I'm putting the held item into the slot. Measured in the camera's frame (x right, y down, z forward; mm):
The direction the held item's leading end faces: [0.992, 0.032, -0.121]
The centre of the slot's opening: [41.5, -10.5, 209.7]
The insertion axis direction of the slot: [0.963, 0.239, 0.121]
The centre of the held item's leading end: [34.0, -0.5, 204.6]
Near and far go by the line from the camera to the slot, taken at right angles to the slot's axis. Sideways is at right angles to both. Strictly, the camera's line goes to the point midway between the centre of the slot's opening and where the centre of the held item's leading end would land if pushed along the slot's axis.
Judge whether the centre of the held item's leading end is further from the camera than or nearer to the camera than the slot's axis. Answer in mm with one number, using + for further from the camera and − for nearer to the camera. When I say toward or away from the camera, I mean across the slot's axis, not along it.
-5.3
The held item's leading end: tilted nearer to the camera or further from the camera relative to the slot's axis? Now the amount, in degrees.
13° nearer
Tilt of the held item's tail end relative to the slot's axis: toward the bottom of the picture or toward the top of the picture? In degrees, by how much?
13° down
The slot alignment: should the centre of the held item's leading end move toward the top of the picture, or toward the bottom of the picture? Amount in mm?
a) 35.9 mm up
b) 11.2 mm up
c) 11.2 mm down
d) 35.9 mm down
b
